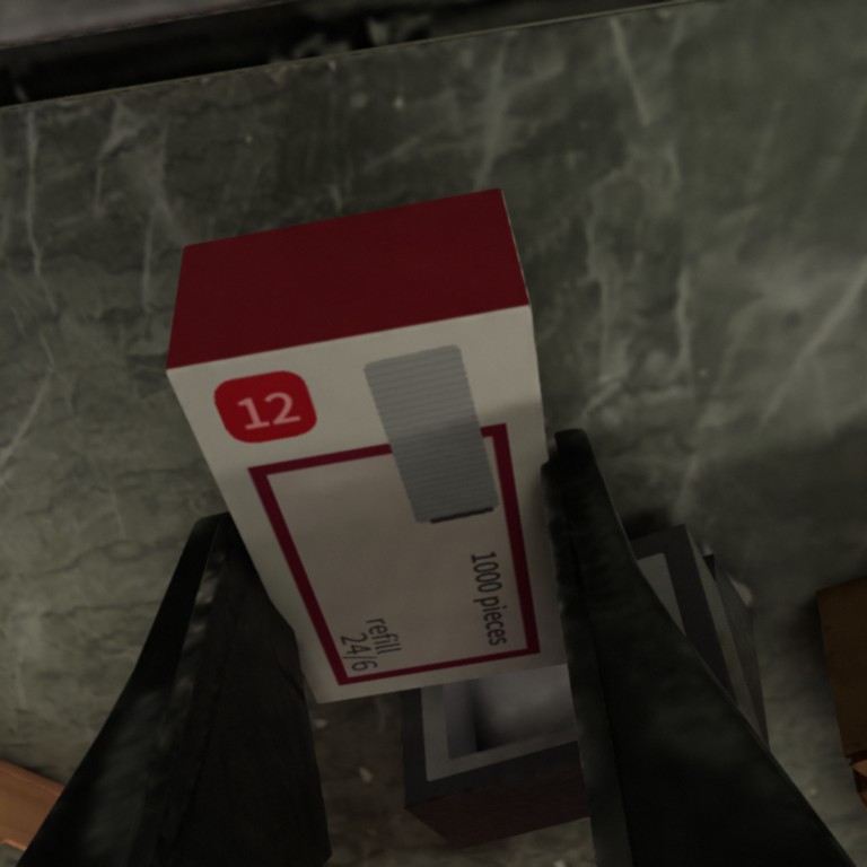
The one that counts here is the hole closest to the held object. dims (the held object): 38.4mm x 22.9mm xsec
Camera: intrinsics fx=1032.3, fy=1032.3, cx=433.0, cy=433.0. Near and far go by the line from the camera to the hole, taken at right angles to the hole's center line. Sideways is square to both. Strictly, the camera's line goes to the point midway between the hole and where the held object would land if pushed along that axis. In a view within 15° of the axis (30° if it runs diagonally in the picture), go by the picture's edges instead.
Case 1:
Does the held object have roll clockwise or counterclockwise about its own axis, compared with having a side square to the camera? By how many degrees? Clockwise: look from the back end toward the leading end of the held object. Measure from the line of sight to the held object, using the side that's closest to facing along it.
clockwise, 7°

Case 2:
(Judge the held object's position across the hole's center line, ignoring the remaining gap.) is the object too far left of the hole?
yes

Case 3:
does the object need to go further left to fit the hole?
no

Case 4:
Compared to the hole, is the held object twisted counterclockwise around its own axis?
yes

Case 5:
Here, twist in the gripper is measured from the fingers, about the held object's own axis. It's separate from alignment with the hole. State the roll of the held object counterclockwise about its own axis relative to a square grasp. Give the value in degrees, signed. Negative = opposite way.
5

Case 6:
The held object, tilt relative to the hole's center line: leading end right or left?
left

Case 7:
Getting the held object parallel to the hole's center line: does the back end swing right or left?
left

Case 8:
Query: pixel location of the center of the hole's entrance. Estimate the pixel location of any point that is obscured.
(547, 664)

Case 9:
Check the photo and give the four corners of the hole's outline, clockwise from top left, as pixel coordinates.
(438, 637), (642, 572), (673, 697), (448, 760)

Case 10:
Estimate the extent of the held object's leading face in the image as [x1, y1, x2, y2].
[316, 543, 572, 705]

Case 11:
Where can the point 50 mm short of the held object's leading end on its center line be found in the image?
(374, 389)

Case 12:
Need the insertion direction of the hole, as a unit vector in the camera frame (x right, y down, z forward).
[0.44, 0.59, 0.68]

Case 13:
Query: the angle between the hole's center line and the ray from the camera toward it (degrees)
33°

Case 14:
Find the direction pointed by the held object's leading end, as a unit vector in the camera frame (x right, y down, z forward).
[0.15, 0.69, 0.70]

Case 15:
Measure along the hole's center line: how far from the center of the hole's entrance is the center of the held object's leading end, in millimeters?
25.0 mm

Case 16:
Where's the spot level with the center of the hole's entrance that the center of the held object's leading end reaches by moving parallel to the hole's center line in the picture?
(500, 688)

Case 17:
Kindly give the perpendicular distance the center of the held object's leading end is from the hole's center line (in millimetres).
9.2 mm
